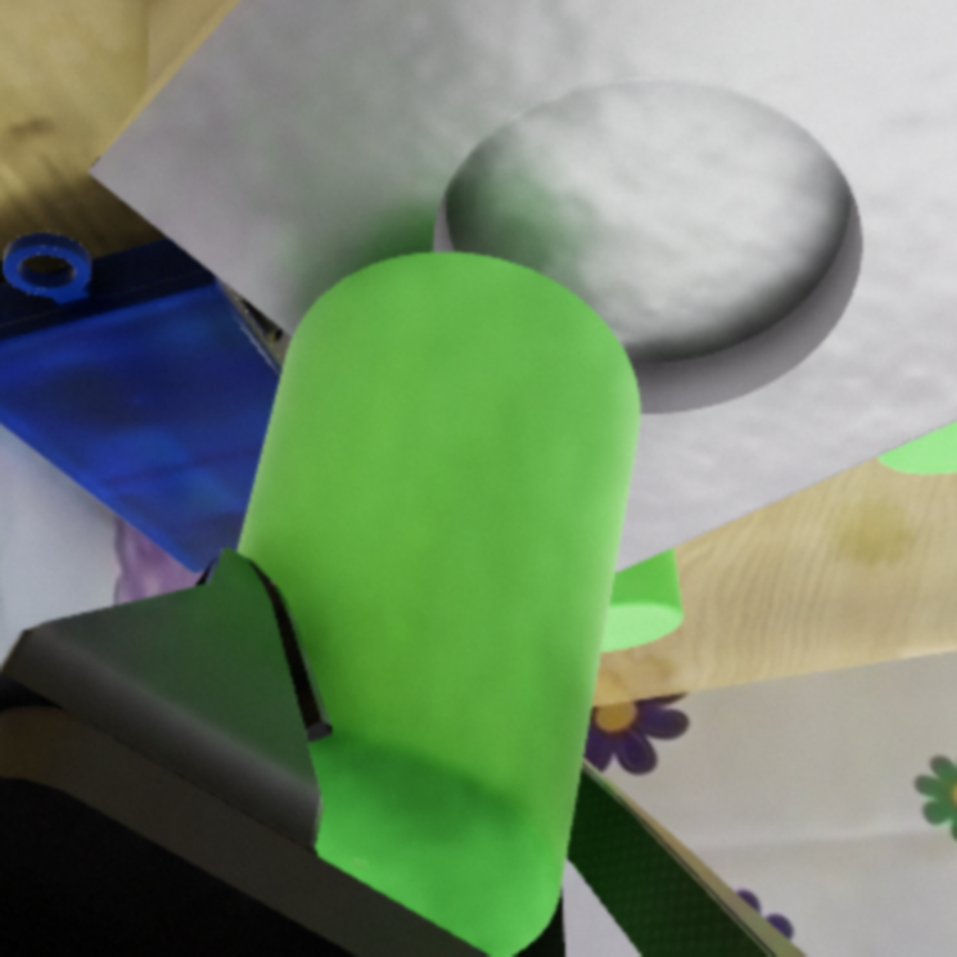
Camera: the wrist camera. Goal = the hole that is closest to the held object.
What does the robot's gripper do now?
Tilt the held object's rear end 8 degrees away from the camera, pivoting on its leading end. Shift the held object 26.2 mm right and 27.6 mm towards the camera. Then push it straight in.
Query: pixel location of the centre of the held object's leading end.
(455, 409)
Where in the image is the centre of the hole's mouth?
(637, 264)
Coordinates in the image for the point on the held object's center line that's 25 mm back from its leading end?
(435, 504)
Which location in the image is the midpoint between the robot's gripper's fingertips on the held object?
(377, 704)
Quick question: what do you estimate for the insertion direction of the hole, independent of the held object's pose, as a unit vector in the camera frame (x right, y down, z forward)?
[0.22, -0.63, 0.75]
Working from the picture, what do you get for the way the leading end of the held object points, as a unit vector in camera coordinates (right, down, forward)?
[0.21, -0.52, 0.83]
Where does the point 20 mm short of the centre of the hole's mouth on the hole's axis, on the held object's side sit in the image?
(634, 346)
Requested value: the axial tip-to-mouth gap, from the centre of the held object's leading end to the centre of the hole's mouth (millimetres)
9.6
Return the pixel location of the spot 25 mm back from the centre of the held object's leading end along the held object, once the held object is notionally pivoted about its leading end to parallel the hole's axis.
(433, 520)
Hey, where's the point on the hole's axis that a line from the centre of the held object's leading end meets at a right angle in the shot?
(636, 302)
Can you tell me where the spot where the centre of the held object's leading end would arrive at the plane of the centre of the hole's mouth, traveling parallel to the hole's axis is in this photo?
(463, 371)
